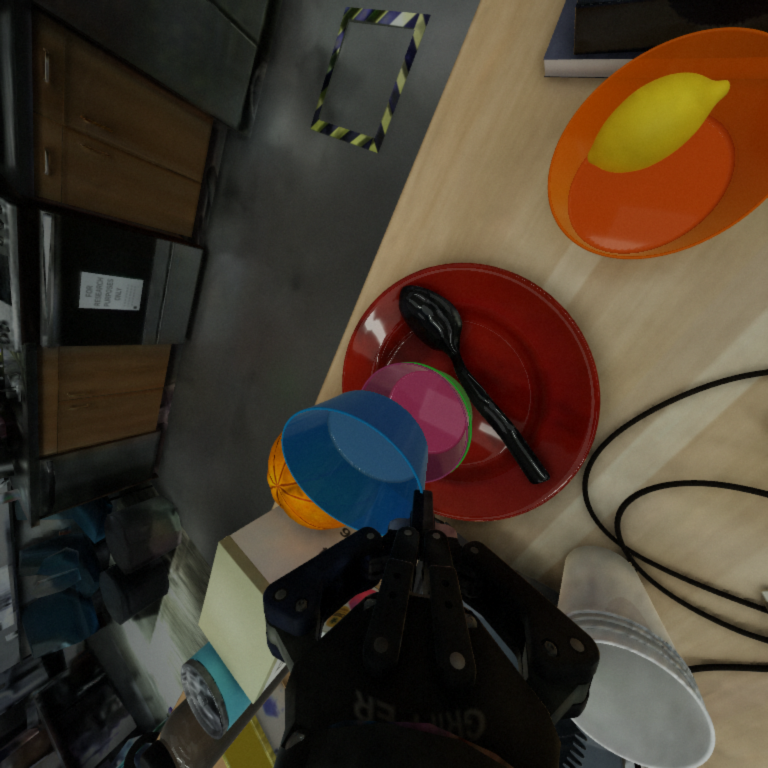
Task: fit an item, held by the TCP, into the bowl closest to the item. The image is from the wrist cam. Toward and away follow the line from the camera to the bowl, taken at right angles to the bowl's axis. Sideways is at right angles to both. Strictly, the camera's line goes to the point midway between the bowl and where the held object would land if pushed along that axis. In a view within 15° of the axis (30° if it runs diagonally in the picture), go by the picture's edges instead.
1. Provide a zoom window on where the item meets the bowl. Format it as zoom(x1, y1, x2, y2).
zoom(280, 290, 490, 500)
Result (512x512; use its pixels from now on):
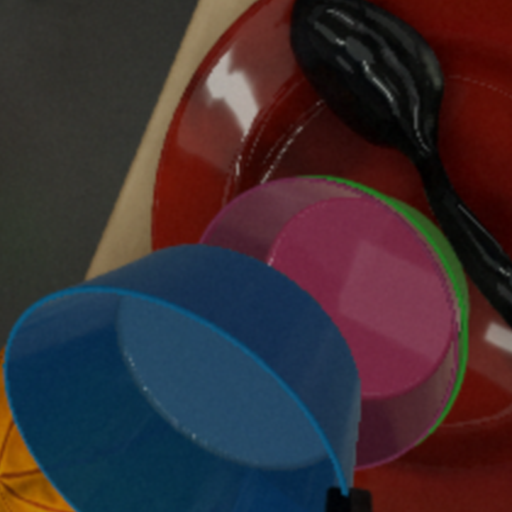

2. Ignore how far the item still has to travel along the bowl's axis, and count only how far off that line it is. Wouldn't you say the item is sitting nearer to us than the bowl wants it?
No

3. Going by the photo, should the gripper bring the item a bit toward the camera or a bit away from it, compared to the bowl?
A bit toward the camera, 8.5 mm.

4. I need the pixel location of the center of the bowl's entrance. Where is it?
x=307, y=326

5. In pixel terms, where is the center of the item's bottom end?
x=232, y=360

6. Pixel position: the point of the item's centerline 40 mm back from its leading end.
x=174, y=437

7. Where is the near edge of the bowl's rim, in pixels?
x=428, y=256

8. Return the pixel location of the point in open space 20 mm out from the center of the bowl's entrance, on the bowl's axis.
x=284, y=340

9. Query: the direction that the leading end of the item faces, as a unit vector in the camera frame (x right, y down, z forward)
[0.43, -0.46, 0.78]

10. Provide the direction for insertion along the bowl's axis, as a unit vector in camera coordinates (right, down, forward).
[0.51, -0.15, 0.85]

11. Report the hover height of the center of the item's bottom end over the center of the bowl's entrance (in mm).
42.0 mm

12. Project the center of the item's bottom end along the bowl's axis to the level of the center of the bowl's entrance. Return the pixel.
x=287, y=328

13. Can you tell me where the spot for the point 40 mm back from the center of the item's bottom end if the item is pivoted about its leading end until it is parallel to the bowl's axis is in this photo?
x=163, y=400
